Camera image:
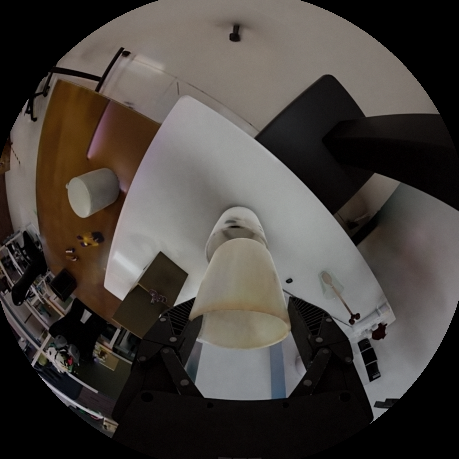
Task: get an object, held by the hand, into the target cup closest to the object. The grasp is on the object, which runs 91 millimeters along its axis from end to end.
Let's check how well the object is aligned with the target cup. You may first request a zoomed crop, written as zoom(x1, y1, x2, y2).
zoom(120, 190, 300, 370)
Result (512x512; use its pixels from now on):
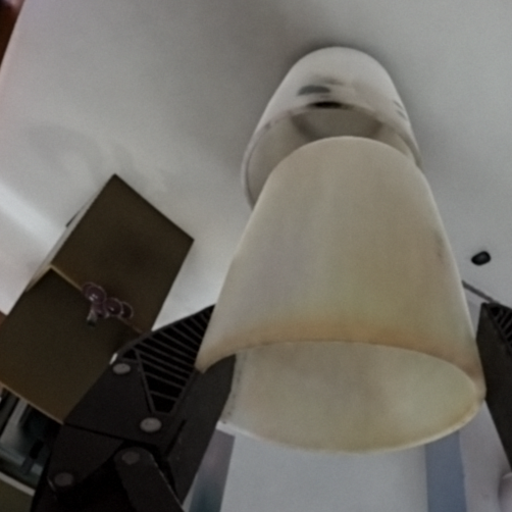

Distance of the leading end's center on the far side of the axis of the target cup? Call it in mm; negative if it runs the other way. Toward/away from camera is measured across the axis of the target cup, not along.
-4.0

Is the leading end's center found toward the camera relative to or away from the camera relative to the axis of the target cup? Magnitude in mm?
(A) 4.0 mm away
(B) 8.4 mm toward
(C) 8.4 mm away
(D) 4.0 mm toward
D

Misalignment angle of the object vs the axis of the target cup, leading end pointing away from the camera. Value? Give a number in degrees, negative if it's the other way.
-3

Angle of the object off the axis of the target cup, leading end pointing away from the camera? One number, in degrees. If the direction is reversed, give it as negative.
-3
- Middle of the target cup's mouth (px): (332, 187)
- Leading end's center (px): (347, 201)
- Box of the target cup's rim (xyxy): [246, 109, 419, 249]
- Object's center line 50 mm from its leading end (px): (343, 299)
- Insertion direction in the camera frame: [0.08, -0.46, 0.88]
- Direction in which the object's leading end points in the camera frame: [0.09, -0.50, 0.86]
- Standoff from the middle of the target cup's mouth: 14.9 mm
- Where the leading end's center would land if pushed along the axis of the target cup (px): (347, 180)
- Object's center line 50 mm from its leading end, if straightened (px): (344, 295)
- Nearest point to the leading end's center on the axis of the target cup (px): (330, 208)
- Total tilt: 3°
